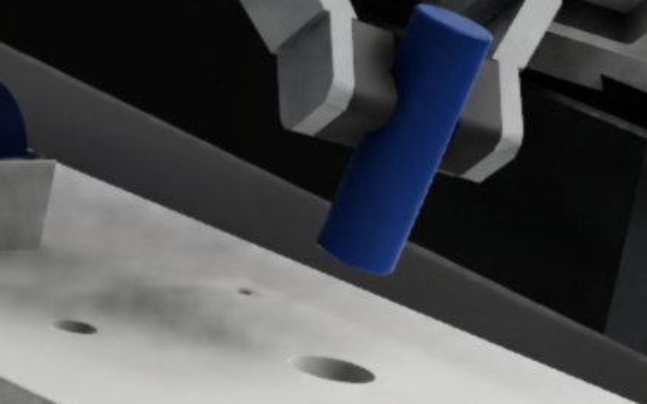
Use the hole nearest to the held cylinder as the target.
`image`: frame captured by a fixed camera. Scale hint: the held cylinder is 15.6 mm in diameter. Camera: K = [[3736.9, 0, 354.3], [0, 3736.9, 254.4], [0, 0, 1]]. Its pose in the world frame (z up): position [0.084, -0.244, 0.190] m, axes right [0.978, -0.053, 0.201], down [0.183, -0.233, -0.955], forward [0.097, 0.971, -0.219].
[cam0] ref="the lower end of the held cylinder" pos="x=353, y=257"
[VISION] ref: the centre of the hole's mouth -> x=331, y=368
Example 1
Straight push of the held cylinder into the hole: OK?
No. Swing the held cylinder's upper end 11 deg left, pivoting on its lower end. Then guide it straight in.

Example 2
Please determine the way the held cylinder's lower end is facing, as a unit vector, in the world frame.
[-0.19, 0.04, -0.98]

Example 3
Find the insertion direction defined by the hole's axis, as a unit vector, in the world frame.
[0.00, 0.00, -1.00]

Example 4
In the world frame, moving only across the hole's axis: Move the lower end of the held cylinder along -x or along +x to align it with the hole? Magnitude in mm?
0.2 mm +x

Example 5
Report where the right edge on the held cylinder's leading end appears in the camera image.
x=391, y=273

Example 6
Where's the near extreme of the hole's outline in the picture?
x=329, y=379

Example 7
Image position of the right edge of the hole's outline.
x=375, y=377

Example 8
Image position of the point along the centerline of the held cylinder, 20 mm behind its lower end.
x=394, y=161

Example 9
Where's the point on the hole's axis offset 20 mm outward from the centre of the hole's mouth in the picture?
x=352, y=267

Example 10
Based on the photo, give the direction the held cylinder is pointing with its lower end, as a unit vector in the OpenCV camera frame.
[-0.38, 0.89, 0.24]

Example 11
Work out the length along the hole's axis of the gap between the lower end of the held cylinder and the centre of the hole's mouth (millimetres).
21.9

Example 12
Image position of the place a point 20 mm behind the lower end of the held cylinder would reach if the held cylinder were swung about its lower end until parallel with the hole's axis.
x=375, y=155

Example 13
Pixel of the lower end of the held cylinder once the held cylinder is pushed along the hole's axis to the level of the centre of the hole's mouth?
x=330, y=367
